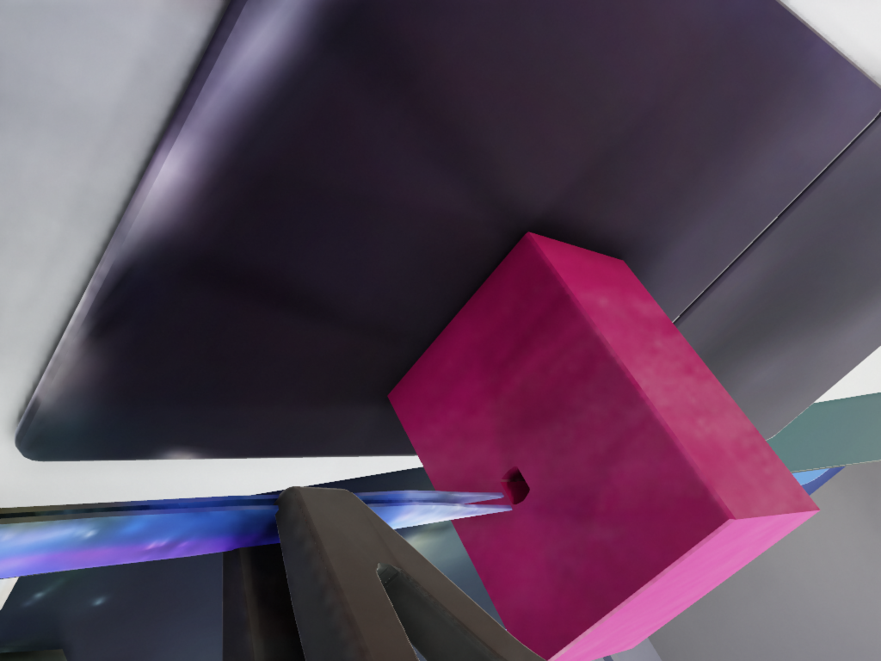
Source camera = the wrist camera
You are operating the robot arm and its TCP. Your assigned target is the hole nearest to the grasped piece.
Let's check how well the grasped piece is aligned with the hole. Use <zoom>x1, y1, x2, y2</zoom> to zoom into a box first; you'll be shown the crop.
<zoom>380, 420, 590, 630</zoom>
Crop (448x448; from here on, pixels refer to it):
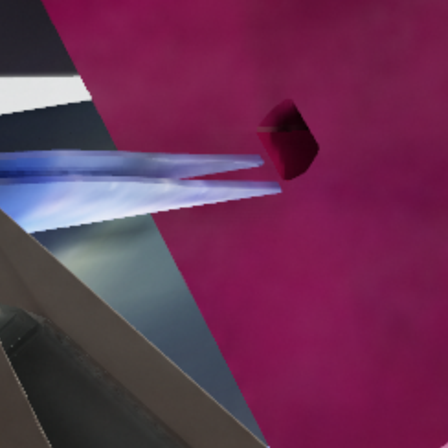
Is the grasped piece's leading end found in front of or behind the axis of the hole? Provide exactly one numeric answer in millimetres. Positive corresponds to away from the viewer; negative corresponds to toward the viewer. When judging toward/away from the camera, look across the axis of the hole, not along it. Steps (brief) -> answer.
Leading end at (268, 173), hole at (288, 141)
Gap along the axis ≈ 2.4 mm
Pushed straight in, it lands at (283, 173)
Its miss has a component of 7.0 px away from the viewer
Scale that way ≈ 7.45 px/mm
Offset = 7.0 / 7.45 = 0.9 mm
Answer: 0.9
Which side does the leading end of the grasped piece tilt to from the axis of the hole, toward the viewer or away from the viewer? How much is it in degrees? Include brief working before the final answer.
Leading end at (268, 173)
30 mm back along its center line: (137, 185)
If it were straight, that would be at (57, 185)
The difference has a component of 69.5 px toward the viewer
At about 7.82 px/mm, that's 69.5 / 7.82 = 8.9 mm
Its back end leans asin(8.9 / 30) = 17° that way, so its leading end points away from the viewer
Answer: away, 17°
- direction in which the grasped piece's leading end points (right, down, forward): [0.45, 0.14, 0.88]
